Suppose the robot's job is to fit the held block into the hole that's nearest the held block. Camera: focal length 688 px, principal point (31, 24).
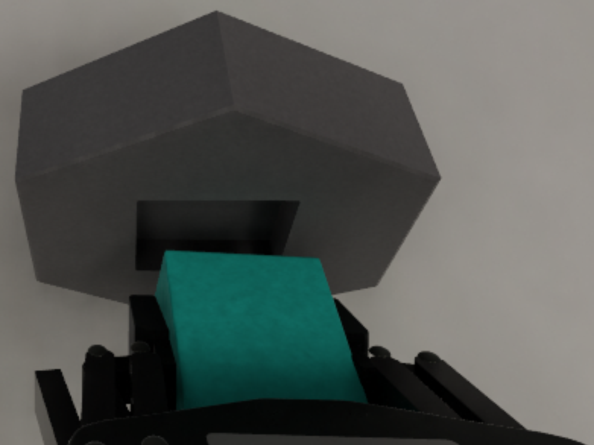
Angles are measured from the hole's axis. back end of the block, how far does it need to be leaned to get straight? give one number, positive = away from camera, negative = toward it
+8°
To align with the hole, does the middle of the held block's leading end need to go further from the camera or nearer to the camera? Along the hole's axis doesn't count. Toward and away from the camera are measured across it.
Nearer
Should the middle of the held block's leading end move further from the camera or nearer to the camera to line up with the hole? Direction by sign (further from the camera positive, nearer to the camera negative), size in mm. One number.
-9.3
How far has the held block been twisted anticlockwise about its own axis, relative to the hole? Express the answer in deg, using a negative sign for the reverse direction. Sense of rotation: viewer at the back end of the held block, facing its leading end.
-6
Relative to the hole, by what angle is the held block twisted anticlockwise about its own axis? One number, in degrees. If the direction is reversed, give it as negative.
-6
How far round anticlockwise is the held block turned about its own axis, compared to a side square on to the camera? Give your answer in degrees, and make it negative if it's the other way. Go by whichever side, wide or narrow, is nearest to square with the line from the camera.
-17
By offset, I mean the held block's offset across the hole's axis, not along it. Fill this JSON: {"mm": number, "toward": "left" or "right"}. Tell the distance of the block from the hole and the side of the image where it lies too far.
{"mm": 2.3, "toward": "right"}
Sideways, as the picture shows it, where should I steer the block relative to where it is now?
Further left
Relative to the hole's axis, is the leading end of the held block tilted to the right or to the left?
Left
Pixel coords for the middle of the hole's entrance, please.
(210, 238)
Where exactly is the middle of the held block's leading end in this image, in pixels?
(227, 295)
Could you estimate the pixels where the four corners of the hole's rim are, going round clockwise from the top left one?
(136, 200), (300, 200), (276, 272), (135, 270)
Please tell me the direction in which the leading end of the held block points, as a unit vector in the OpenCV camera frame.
[0.04, -0.60, 0.80]
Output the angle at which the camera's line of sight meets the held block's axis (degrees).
59°
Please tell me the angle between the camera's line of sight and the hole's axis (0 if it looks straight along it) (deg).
63°
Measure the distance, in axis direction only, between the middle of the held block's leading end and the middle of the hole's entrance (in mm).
12.3 mm
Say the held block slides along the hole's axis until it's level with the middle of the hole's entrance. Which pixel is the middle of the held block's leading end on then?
(221, 253)
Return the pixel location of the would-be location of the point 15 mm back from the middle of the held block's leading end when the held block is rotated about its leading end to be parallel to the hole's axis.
(235, 353)
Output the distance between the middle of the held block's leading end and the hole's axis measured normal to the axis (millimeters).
9.6 mm
